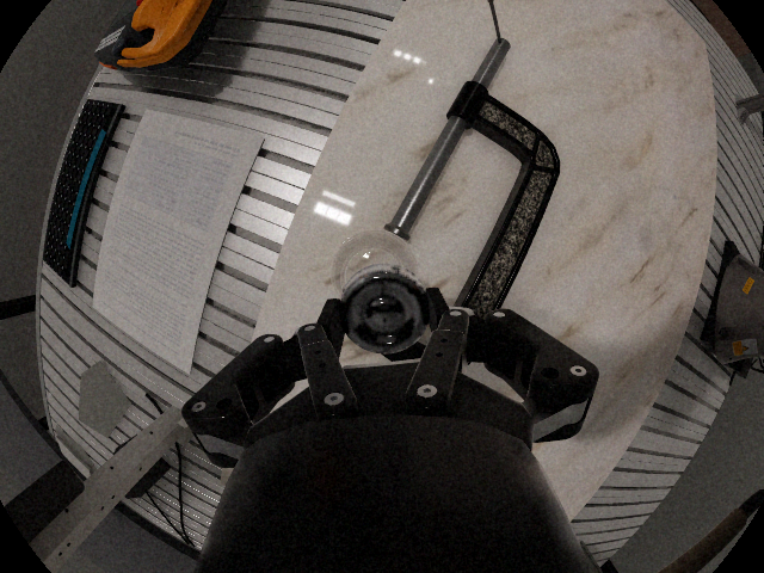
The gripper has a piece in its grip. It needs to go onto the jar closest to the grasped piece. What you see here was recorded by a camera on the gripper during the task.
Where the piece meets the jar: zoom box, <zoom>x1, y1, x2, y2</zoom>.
<zoom>300, 230, 470, 400</zoom>
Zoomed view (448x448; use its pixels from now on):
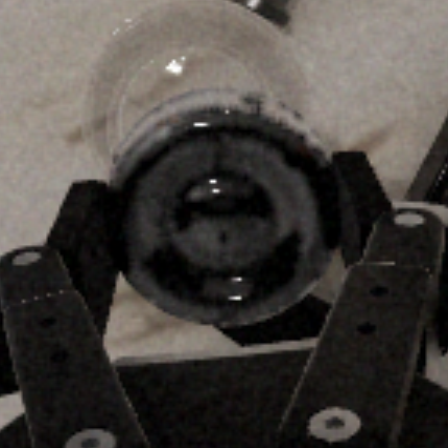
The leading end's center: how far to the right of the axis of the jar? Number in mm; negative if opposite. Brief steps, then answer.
Leading end at (223, 199), jar at (193, 127)
Gap along the axis ≈ 40.6 mm
Pushed straight on, it lands at (220, 171)
Its miss has a component of 27.8 px to the right
Scale that way ≈ 3.63 px/mm
Offset = 27.8 / 3.63 = 7.7 mm
Final answer: 7.7
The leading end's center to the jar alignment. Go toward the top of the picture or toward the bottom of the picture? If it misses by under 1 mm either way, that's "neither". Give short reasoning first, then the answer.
Leading end at (223, 199), jar at (193, 127)
Gap along the axis ≈ 40.6 mm
Pushed straight on, it lands at (220, 171)
Its miss has a component of 43.4 px toward the bottom of the picture
Scale that way ≈ 3.62 px/mm
Offset = 43.4 / 3.62 = 12.0 mm
Final answer: Up
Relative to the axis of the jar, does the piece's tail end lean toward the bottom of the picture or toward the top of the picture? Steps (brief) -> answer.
Leading end at (223, 199)
10 mm back along its center line: (222, 217)
If it were straight, that would be at (223, 208)
The difference has a component of 9.1 px toward the bottom of the picture
At about 4.59 px/mm, that's 9.1 / 4.59 = 2.0 mm
Its tail end leans asin(2.0 / 10) = 12° that way, so its leading end points toward the top of the picture
Final answer: Down
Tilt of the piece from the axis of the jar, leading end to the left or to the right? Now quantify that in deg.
Right, 1 deg
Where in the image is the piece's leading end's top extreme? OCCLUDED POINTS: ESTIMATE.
(223, 85)
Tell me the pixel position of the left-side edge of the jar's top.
(106, 127)
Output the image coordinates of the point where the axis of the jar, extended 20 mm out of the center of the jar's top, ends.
(191, 136)
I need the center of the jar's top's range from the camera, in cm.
21.8 cm
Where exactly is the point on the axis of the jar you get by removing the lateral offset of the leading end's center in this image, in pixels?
(188, 146)
